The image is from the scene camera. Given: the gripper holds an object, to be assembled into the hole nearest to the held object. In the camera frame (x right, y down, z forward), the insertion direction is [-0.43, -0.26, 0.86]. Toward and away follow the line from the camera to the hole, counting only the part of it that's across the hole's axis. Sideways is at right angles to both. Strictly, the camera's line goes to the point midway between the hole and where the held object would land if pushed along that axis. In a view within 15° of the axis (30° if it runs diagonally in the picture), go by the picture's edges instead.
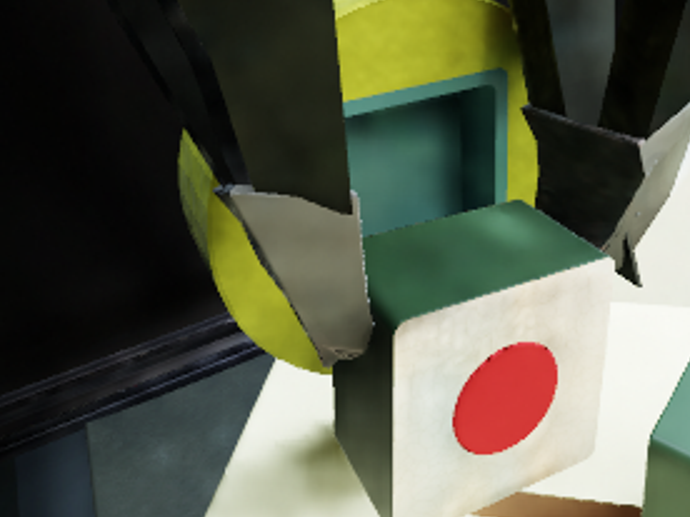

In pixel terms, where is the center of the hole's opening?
(414, 194)
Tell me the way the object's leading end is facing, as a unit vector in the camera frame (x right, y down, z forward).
[-0.43, -0.25, 0.87]
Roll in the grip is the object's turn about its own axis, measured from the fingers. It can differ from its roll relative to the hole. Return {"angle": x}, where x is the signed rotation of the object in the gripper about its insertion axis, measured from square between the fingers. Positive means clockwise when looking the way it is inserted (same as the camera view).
{"angle": 2}
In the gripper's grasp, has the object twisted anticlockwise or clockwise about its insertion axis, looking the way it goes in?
Clockwise
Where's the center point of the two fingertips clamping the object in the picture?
(467, 332)
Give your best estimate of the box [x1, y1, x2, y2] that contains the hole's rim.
[315, 82, 496, 309]
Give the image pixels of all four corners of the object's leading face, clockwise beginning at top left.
(327, 243), (524, 195), (512, 373), (332, 440)
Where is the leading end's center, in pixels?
(430, 315)
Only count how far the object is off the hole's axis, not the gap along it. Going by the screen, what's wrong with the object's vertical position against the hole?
It's low
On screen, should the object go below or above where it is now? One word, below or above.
above
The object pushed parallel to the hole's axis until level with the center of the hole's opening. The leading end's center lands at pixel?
(373, 254)
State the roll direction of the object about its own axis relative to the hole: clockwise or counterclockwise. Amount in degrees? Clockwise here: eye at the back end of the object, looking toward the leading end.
clockwise, 3 degrees
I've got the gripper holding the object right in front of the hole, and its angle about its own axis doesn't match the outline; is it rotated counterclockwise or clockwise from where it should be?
It's rotated 3° clockwise from where it should be.
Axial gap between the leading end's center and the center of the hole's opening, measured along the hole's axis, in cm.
2.16 cm
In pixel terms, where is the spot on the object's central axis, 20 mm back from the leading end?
(501, 393)
